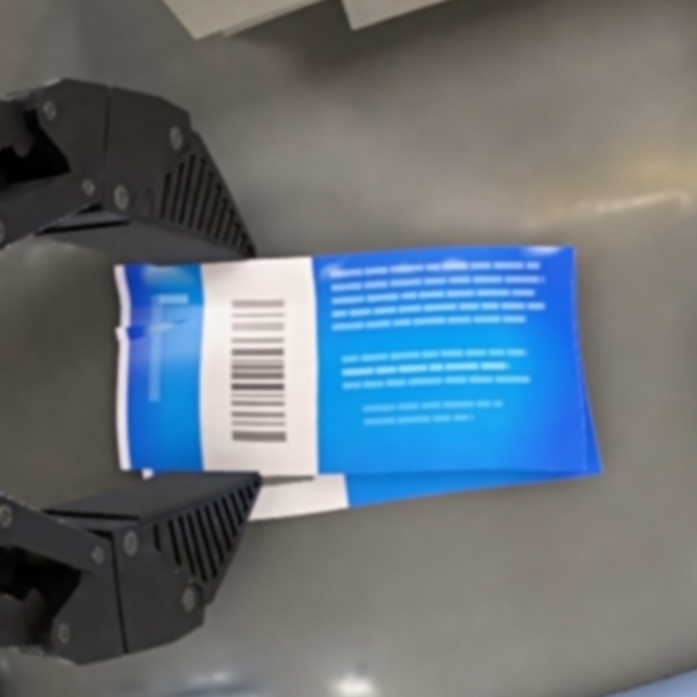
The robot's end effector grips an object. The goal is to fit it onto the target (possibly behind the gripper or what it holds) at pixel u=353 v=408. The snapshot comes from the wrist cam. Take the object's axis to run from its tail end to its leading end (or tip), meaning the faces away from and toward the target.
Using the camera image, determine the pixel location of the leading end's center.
(333, 378)
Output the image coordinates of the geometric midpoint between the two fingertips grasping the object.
(217, 367)
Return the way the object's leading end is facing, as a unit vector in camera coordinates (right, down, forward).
[0.03, 0.00, 1.00]
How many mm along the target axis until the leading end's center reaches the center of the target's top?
Unclear when looking along the axis: about 0 to 20 mm. A look from the side would settle it.
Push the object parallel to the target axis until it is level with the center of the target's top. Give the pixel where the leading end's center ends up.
(336, 377)
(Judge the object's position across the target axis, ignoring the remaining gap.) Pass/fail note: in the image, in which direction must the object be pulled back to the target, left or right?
Right
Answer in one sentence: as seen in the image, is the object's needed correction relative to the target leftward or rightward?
Its needed correction is rightward.
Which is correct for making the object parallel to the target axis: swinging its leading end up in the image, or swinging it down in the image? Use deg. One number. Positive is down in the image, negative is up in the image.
0
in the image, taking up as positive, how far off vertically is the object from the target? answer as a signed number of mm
+8.1 mm
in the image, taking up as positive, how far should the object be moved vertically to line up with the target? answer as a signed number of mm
-8.1 mm
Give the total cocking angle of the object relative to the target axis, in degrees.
5 deg
